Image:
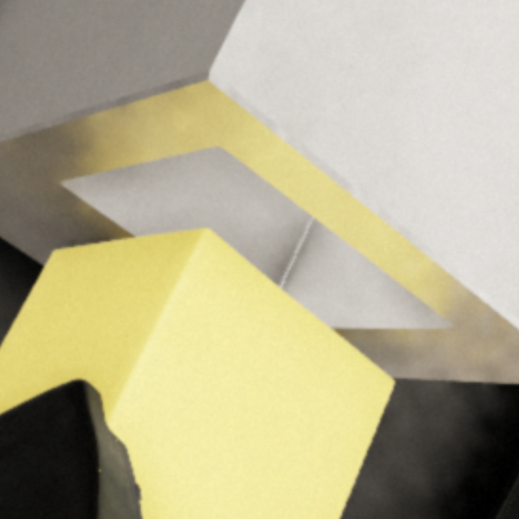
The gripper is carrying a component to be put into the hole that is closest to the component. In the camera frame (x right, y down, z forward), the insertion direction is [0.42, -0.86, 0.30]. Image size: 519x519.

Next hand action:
Tilt the component's back end 4° away from the viewer, pivoting on its leading end. Twist it 3° anticlockwise, as seen from its back end. Move the component 13.5 mm toward the viewer. Then slide it straight in.
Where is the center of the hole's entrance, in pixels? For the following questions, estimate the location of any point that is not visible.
(247, 251)
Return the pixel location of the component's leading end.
(220, 311)
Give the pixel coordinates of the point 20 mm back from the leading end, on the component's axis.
(154, 448)
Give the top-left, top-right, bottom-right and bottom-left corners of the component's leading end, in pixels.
(52, 245), (209, 222), (401, 381), (229, 378)
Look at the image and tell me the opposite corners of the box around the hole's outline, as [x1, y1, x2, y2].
[55, 145, 458, 328]
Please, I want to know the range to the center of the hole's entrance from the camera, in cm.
15.3 cm
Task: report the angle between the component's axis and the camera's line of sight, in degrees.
70°
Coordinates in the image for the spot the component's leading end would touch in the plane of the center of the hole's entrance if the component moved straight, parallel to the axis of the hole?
(233, 283)
